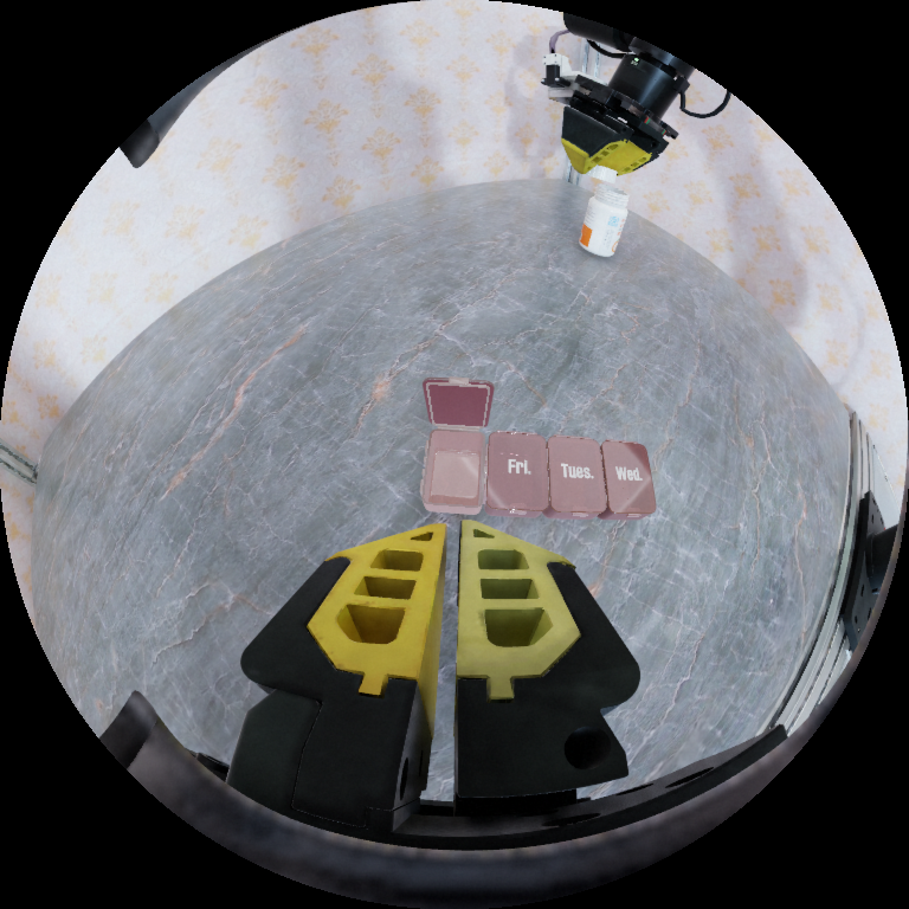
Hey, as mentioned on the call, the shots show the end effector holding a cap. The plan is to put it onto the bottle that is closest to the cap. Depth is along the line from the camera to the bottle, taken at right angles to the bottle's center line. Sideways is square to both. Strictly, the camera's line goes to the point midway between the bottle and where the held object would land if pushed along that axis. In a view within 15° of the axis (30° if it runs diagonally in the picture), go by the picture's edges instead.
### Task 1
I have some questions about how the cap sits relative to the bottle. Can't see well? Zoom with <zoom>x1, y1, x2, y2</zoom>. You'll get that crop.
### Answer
<zoom>540, 130, 660, 250</zoom>
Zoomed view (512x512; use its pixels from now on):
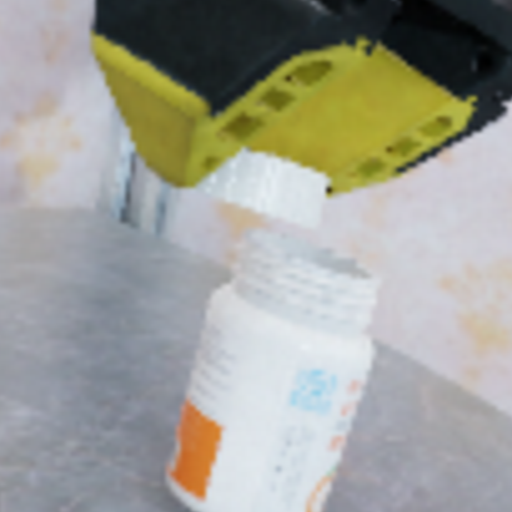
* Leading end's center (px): [233, 201]
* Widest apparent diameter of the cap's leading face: 174 px
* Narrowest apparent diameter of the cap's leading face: 4 px
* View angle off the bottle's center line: 79°
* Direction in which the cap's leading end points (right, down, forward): [-0.06, 0.55, 0.83]
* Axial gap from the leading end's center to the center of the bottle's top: 8.6 mm
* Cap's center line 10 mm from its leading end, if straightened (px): [241, 166]
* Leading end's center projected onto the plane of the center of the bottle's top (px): [226, 231]
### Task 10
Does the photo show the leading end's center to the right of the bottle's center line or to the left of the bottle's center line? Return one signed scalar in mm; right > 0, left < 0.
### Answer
-21.8
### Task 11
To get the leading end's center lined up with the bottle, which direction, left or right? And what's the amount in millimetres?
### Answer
21.8 mm right
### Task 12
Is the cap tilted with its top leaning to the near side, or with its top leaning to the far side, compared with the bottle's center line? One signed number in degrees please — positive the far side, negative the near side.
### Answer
8
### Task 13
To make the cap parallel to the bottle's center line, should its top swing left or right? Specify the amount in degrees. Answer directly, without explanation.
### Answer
1° left
